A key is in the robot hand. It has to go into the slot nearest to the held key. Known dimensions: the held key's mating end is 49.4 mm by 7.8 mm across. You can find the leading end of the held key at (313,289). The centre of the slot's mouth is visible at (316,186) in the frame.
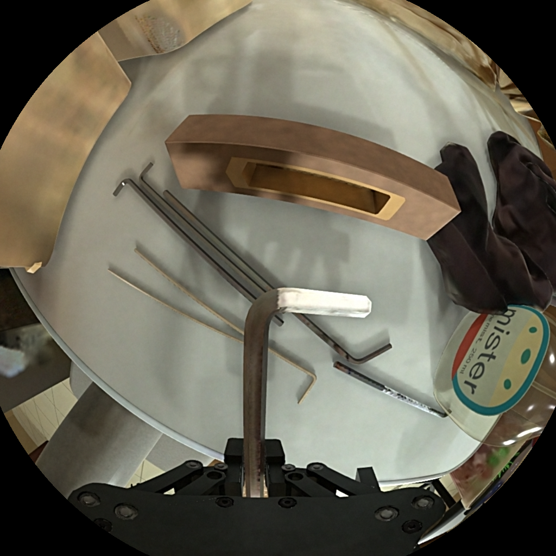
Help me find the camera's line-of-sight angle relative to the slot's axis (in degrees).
44 deg
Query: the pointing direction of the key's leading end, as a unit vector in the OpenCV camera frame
[0.05, -0.99, 0.10]
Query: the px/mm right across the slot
2.8
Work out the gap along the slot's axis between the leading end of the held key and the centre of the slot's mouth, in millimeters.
29.5 mm
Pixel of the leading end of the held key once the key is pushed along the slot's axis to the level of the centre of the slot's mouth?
(319,225)
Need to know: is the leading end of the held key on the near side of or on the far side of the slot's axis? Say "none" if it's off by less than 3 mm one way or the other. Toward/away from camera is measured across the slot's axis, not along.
far side
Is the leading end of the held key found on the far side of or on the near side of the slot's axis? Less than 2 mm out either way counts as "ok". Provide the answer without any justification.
far side
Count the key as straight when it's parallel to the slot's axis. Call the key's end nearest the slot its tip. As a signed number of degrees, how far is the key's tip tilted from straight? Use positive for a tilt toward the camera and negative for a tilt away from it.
+15°
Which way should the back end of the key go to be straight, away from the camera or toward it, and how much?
Toward the camera, 15 degrees.
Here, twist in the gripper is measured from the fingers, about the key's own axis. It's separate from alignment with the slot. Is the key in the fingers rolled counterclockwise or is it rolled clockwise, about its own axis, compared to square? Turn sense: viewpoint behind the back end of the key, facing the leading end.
clockwise
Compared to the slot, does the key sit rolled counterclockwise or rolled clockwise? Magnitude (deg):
clockwise, 5 deg
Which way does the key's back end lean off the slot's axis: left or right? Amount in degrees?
right, 5 deg
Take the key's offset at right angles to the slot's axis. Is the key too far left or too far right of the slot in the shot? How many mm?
Right, 2.5 mm
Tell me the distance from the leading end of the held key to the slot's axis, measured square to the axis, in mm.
23.7 mm
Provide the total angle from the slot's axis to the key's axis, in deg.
16 deg
